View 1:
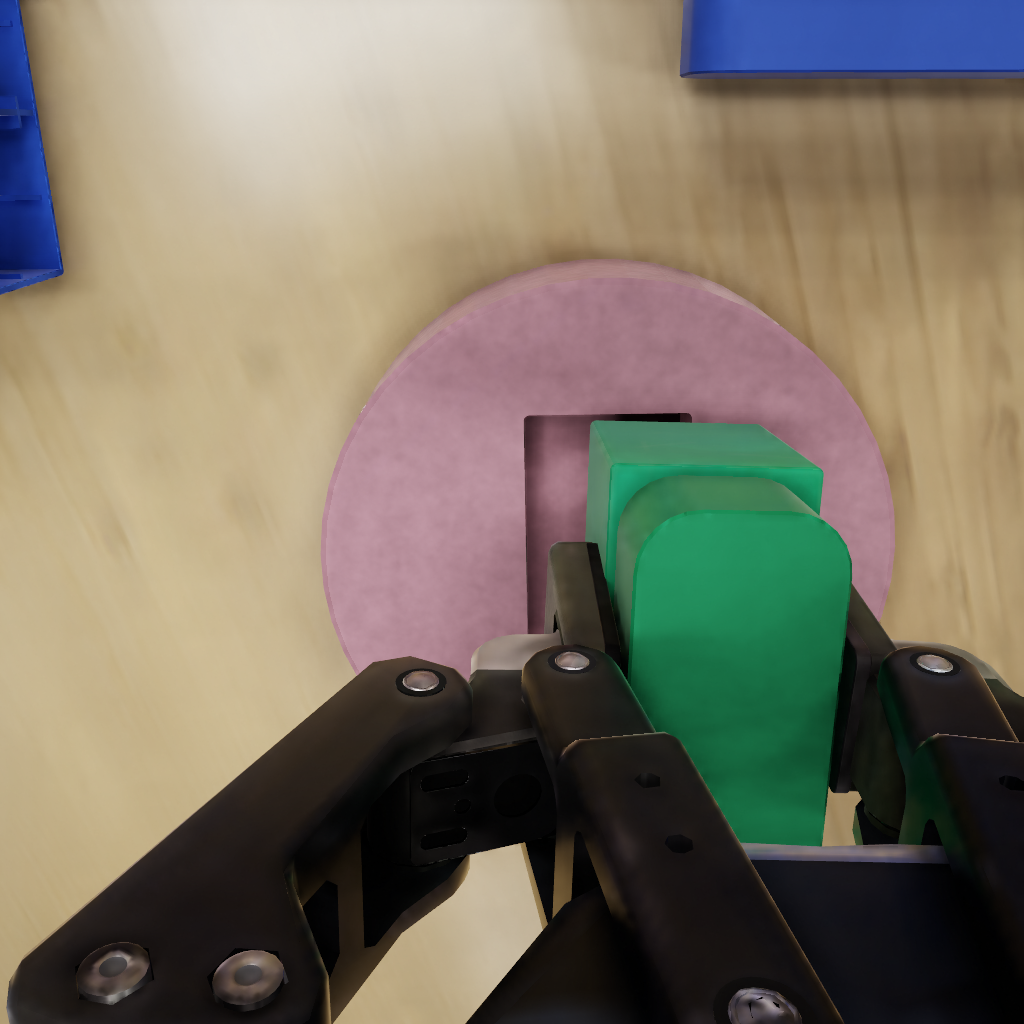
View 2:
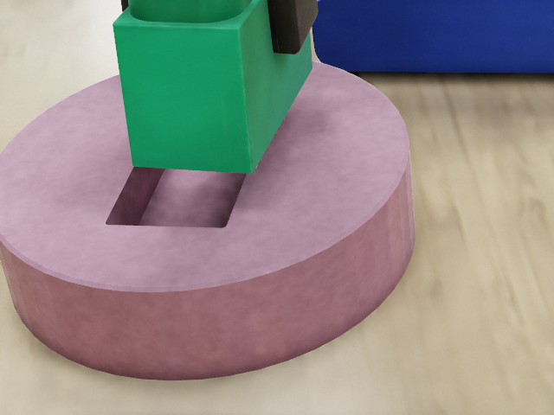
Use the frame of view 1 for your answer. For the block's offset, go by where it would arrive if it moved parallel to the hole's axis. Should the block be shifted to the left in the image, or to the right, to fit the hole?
It should be shifted to the left.
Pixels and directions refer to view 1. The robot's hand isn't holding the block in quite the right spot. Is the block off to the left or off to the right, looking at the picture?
It's off to the right.
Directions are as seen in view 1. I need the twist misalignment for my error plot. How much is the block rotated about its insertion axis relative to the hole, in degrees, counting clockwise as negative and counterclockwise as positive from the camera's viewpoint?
-3°
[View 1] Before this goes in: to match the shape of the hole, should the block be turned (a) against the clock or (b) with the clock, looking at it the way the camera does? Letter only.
a
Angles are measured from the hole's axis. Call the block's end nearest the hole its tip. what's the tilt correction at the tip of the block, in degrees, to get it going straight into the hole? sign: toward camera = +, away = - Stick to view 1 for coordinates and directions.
+6°
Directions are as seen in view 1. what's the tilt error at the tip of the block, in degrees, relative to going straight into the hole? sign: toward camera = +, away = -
-6°
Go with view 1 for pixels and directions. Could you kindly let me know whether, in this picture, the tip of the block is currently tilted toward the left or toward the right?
The tip is tilted toward the left.
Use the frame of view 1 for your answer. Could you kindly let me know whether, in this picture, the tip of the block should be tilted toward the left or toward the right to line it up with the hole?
The tip should be tilted toward the right.
